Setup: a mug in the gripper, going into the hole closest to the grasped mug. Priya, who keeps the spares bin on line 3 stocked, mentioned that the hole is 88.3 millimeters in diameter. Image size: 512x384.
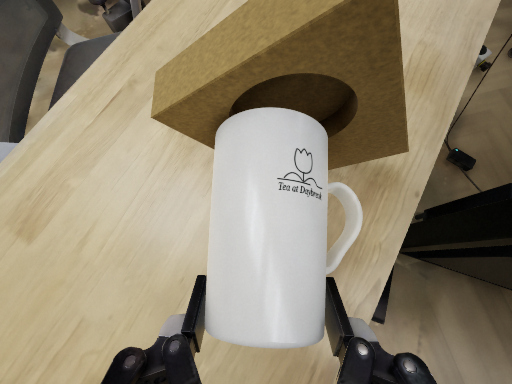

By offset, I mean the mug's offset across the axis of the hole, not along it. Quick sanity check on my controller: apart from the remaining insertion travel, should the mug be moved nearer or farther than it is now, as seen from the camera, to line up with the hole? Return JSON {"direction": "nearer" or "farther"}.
{"direction": "nearer"}
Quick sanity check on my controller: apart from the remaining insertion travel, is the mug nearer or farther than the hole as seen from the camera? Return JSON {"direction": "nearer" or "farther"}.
{"direction": "farther"}
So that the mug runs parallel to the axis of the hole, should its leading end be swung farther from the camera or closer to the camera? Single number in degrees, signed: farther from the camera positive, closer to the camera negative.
-5
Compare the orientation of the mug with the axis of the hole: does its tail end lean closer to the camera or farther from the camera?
Closer
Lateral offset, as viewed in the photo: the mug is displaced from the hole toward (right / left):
Left
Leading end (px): (270, 144)
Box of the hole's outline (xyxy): [229, 73, 357, 148]
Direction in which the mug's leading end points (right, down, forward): [0.05, -0.94, 0.35]
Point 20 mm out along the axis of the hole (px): (293, 146)
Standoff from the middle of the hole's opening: 0.0087 m
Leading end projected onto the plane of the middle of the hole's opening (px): (270, 134)
